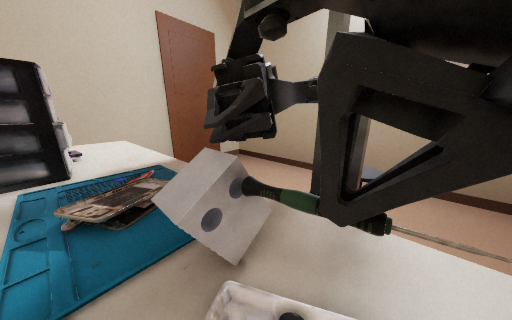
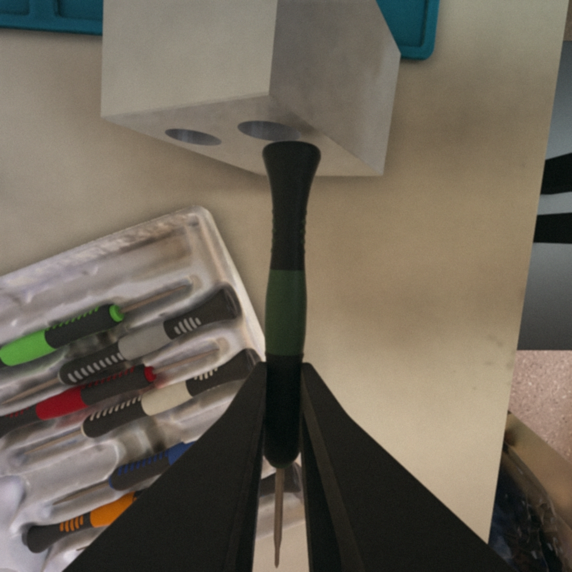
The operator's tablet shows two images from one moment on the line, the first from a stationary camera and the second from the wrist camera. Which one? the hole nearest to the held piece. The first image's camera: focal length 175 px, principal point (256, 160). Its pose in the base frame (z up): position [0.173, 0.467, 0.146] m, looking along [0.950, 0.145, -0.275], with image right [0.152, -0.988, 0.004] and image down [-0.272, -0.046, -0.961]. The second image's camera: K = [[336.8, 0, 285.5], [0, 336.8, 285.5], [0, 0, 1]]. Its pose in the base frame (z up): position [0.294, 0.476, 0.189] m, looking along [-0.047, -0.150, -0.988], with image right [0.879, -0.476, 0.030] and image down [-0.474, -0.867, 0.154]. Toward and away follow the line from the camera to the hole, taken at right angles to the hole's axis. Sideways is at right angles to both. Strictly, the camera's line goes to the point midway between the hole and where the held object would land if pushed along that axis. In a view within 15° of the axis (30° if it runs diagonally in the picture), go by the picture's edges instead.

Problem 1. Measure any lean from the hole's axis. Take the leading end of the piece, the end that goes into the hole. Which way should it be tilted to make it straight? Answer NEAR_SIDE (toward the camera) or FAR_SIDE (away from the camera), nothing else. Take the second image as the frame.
NEAR_SIDE
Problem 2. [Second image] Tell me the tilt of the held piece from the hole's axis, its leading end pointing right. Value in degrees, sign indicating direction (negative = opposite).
-4
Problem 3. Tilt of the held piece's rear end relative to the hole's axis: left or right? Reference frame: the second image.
right
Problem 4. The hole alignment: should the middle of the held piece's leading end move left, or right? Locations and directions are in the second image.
left
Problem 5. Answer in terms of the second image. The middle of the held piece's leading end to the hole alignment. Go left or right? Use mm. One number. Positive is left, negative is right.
7.1
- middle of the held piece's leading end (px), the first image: (246, 185)
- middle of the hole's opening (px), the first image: (238, 187)
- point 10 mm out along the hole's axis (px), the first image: (246, 191)
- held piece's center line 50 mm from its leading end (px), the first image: (300, 200)
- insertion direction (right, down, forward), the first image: [-0.73, -0.19, 0.66]
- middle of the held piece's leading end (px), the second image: (291, 146)
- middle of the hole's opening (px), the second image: (269, 132)
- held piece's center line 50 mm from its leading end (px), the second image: (286, 310)
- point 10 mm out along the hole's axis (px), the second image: (266, 166)
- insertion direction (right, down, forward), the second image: [0.11, -0.98, -0.15]
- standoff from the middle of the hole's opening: 3.5 mm
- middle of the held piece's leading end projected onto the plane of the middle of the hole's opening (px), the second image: (293, 134)
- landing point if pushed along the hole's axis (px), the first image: (244, 184)
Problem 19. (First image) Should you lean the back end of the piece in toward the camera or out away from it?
toward
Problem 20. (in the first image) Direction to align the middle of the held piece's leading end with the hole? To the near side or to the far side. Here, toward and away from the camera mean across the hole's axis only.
near side
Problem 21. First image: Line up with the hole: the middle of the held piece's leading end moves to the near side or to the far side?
near side
